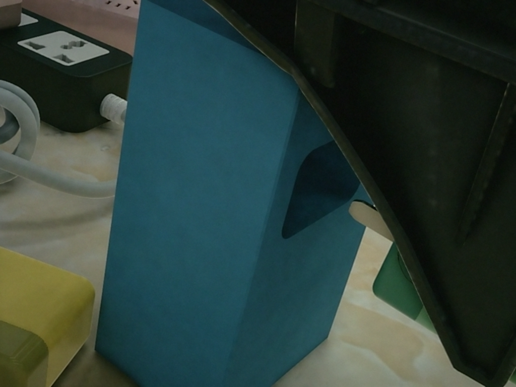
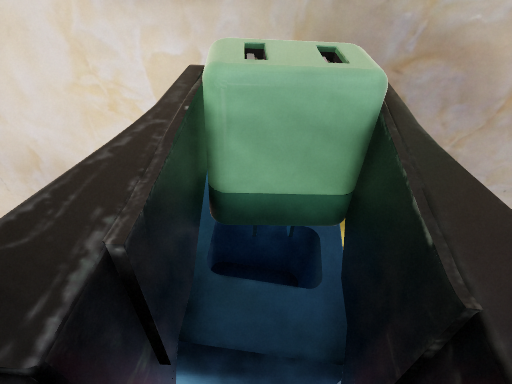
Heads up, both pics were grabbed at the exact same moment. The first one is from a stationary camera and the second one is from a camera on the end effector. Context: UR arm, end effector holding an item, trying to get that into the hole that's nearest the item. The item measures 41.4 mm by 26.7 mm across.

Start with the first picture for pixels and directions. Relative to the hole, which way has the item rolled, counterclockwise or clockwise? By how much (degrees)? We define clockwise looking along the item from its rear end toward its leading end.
Counterclockwise, 6.5 deg
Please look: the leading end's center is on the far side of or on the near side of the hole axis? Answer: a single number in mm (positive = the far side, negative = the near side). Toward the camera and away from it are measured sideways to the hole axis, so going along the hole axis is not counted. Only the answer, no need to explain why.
0
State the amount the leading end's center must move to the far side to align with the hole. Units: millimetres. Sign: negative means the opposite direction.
0
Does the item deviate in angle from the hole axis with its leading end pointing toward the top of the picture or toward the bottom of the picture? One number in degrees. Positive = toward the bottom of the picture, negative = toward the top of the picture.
-2.0
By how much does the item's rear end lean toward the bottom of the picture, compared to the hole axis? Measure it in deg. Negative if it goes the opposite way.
2.0
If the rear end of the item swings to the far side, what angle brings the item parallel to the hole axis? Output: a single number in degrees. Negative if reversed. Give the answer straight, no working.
-8.0
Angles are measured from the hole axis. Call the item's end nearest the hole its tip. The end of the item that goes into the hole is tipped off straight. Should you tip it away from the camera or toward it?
away
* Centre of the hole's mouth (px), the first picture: [332, 178]
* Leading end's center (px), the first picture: [361, 194]
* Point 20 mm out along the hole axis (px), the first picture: [393, 211]
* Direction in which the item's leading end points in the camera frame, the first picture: [-0.81, -0.50, 0.30]
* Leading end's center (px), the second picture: [271, 233]
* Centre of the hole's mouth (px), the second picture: [266, 248]
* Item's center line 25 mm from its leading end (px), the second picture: [278, 177]
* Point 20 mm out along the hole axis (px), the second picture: [276, 215]
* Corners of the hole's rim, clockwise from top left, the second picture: [217, 211], [319, 228], [323, 291], [203, 272]
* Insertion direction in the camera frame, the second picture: [-0.15, 0.69, 0.71]
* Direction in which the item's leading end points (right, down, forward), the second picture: [-0.05, 0.77, 0.64]
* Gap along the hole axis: 10 mm
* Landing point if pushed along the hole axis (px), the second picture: [266, 248]
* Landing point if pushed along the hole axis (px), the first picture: [331, 178]
